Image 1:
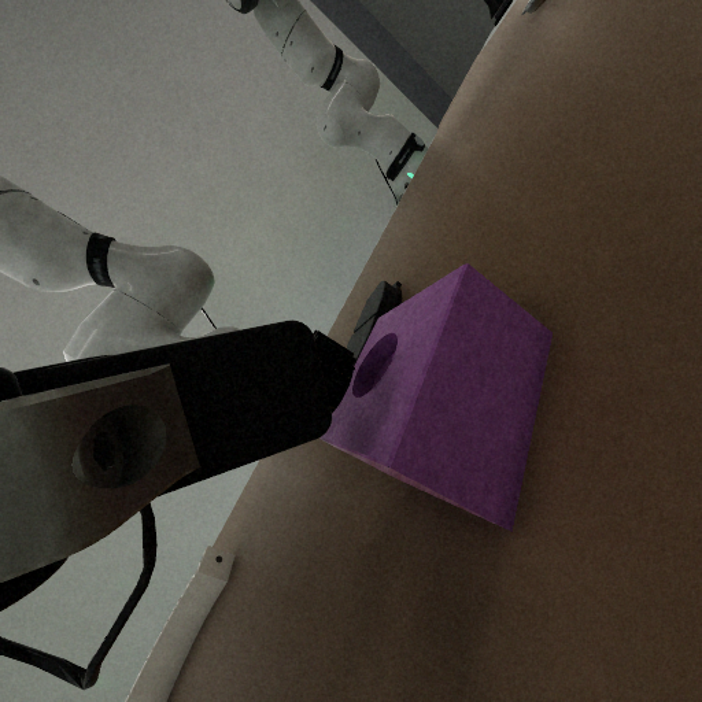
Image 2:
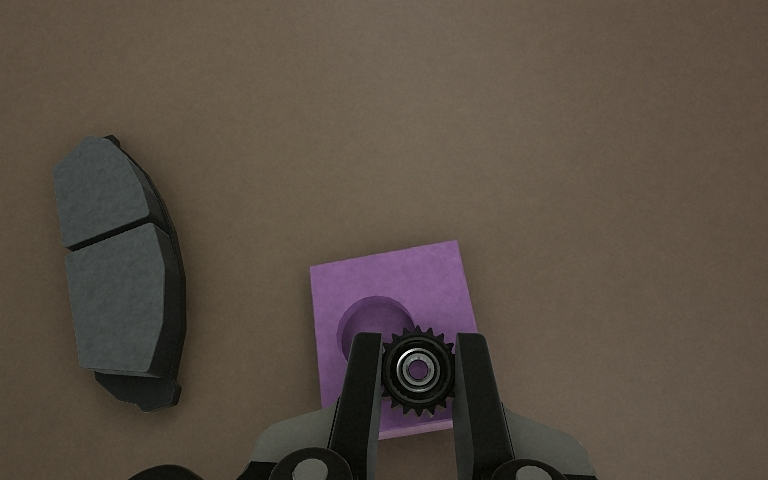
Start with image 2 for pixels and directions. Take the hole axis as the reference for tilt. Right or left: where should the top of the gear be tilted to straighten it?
left
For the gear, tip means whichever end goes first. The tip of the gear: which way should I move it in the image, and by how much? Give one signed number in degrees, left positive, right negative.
-5°
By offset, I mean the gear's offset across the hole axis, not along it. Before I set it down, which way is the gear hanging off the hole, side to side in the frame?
Right
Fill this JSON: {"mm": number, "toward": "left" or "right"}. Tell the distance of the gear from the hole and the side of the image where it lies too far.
{"mm": 12, "toward": "right"}
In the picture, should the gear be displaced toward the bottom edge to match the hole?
No
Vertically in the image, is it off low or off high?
Low
